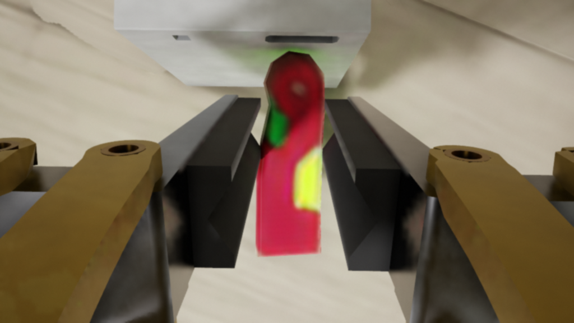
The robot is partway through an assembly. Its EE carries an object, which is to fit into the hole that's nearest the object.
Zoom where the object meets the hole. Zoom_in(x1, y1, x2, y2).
zoom_in(140, 0, 420, 280)
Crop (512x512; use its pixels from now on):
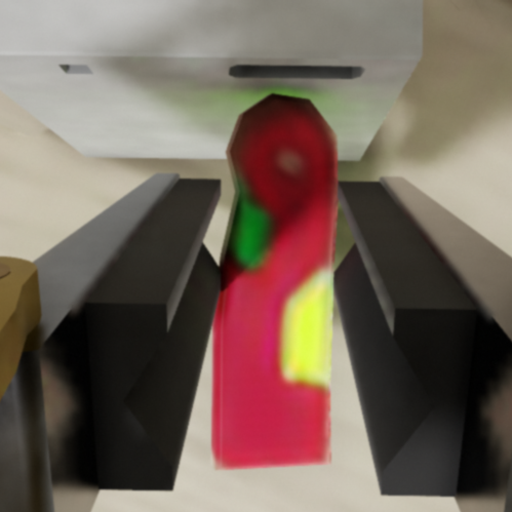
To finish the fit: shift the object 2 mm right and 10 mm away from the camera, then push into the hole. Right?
No. That move goes the wrong way. Swing the object's tail end 12.5° toward the camera, pivoting on its leading end. Twist it 13.0° counterclockwise, as seen from its tail end. Move the object 2 mm right and 10 mm toward the camera. Then push it straight in.
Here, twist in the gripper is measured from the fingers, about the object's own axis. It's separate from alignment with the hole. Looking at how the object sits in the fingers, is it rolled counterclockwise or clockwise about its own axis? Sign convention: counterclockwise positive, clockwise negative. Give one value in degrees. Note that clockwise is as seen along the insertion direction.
-12.9
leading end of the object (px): [285, 94]
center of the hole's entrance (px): [296, 72]
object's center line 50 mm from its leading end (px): [277, 362]
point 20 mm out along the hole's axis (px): [294, 193]
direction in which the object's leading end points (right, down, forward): [0.03, -0.98, -0.21]
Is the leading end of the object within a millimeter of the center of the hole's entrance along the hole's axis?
yes
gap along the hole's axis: 1 mm
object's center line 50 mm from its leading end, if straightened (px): [281, 374]
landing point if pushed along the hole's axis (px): [285, 90]
